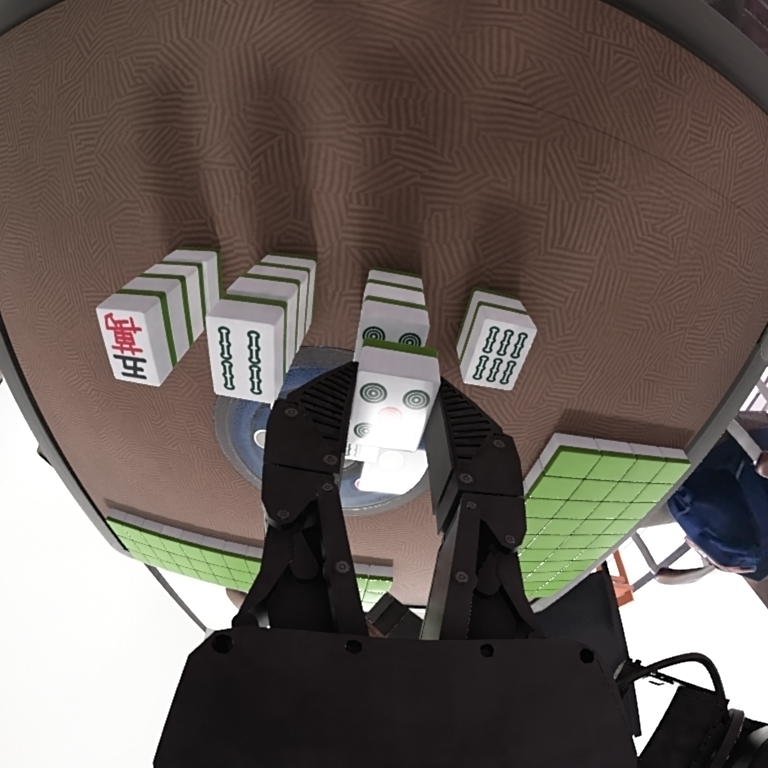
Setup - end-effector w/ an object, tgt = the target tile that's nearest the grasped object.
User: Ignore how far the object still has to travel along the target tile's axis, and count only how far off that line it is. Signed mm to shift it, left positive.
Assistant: 3 mm
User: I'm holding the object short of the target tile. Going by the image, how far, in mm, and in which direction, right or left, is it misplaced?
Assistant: 3 mm, right
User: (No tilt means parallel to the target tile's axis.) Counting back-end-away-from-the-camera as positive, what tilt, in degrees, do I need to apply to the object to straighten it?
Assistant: -3 degrees
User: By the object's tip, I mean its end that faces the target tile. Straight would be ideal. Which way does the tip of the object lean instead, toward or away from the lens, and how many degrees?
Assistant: Toward the lens, 3°
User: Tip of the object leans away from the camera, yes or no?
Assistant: No
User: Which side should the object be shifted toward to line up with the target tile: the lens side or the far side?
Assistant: the lens side
